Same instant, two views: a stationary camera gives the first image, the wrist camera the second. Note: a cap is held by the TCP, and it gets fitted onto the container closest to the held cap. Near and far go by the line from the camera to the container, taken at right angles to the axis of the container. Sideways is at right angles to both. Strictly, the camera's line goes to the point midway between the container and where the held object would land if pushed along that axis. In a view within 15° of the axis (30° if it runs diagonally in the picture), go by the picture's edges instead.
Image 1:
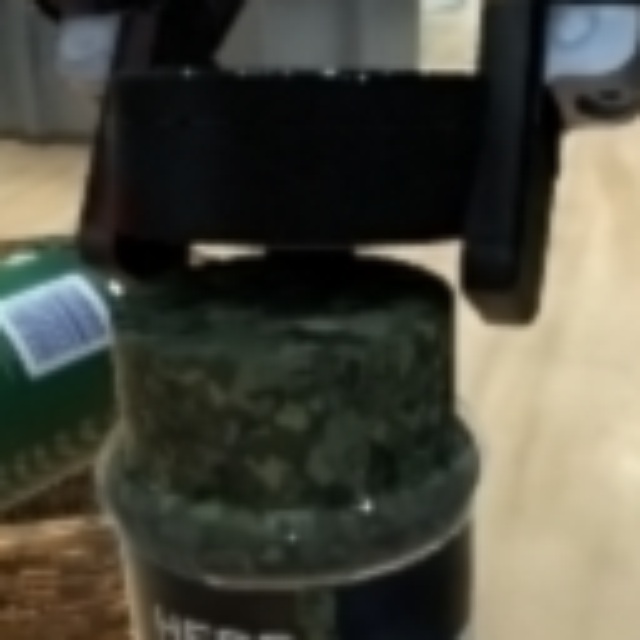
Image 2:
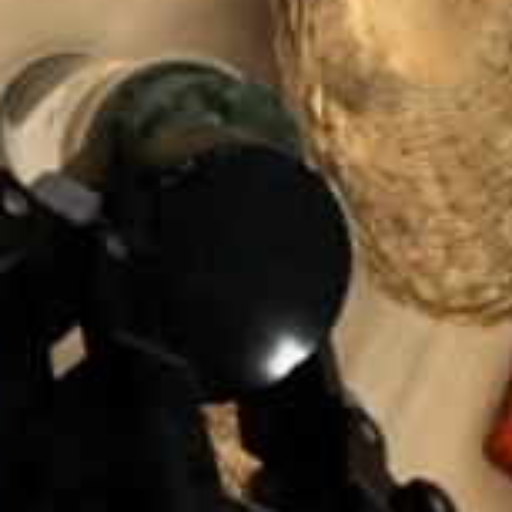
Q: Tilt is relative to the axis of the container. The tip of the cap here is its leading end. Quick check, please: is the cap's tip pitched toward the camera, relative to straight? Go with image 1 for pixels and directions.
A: Yes
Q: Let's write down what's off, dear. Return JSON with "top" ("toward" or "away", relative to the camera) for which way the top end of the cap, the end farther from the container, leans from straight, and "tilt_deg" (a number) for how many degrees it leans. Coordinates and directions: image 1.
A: {"top": "away", "tilt_deg": 8.1}
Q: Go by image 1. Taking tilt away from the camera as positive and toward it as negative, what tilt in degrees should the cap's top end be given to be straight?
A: -8.1°
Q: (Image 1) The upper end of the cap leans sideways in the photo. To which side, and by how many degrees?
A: Right, 3.4°
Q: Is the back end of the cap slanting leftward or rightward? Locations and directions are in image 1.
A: It slants rightward.
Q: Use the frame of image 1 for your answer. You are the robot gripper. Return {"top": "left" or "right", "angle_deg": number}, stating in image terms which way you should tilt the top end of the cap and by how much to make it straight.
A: {"top": "left", "angle_deg": 3.4}
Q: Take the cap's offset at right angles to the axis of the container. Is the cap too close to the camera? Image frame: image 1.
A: No.
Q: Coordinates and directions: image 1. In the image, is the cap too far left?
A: No
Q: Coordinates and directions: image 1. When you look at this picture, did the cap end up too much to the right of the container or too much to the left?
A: right
